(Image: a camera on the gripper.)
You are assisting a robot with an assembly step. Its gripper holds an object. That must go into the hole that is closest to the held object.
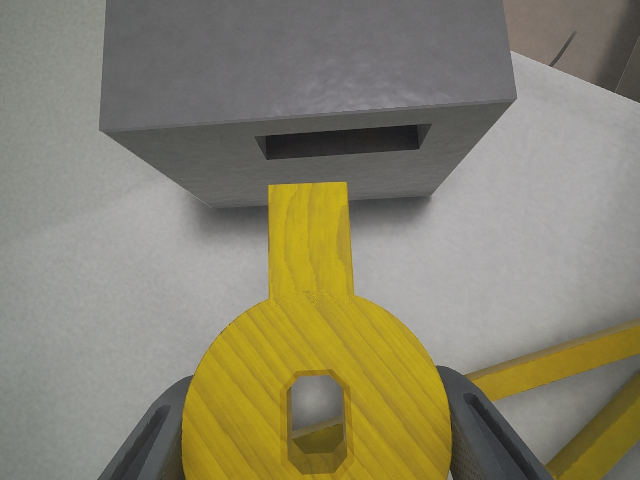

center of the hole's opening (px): (341, 143)
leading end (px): (308, 194)
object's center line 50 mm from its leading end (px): (316, 416)
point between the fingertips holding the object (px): (315, 391)
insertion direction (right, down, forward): [-0.05, -0.99, 0.16]
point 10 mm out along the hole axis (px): (344, 178)
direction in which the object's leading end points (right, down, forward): [-0.04, -0.97, 0.25]
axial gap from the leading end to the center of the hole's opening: 15.9 mm
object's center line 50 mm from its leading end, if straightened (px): (318, 410)
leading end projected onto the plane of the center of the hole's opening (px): (305, 133)
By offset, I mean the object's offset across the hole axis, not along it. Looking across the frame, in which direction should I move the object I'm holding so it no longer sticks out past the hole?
To the right.
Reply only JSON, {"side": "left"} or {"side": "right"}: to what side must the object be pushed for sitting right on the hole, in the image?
{"side": "right"}
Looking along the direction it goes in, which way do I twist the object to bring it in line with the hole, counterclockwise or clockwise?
Twist it 3° counterclockwise.
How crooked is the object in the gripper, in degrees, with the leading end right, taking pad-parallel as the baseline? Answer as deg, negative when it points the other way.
0
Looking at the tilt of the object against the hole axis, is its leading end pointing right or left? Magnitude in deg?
0°
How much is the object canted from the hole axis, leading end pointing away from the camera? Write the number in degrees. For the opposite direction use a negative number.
5
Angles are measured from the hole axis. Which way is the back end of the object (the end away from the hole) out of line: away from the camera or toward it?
Toward it
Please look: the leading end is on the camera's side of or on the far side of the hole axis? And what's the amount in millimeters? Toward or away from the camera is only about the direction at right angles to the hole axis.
camera's side, 7.0 mm
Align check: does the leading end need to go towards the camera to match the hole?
no
